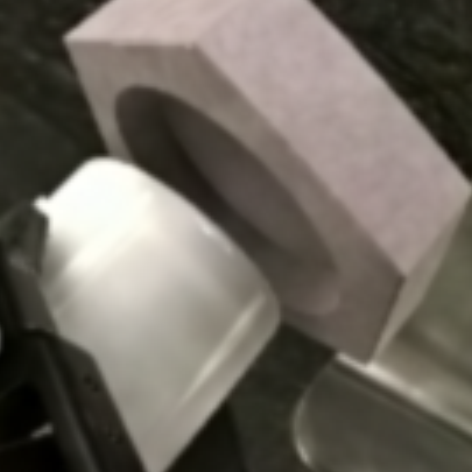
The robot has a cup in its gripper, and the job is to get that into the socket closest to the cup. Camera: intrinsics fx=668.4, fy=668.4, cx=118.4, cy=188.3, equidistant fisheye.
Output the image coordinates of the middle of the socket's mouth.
x=220, y=206

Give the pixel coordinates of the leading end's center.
x=182, y=243

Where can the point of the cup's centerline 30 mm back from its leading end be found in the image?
x=107, y=329

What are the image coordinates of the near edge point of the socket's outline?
x=263, y=163

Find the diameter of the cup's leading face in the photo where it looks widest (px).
247 px

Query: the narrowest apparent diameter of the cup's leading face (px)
67 px

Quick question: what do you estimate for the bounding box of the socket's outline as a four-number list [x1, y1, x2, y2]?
[114, 86, 339, 314]

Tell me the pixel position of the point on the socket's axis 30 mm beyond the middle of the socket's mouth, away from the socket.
x=126, y=298

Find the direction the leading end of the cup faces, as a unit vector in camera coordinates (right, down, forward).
[0.66, -0.71, 0.26]

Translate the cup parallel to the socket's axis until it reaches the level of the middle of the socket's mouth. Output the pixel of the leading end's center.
x=197, y=229

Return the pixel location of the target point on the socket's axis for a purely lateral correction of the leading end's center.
x=203, y=223

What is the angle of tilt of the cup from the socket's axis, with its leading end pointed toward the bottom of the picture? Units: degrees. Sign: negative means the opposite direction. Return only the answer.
-5

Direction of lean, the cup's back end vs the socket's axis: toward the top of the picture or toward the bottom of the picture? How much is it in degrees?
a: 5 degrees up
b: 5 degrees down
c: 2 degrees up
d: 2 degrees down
b

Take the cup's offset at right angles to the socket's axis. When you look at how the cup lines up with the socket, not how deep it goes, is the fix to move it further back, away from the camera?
No

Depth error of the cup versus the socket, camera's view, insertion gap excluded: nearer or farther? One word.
farther

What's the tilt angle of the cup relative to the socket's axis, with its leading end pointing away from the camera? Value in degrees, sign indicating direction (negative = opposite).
1
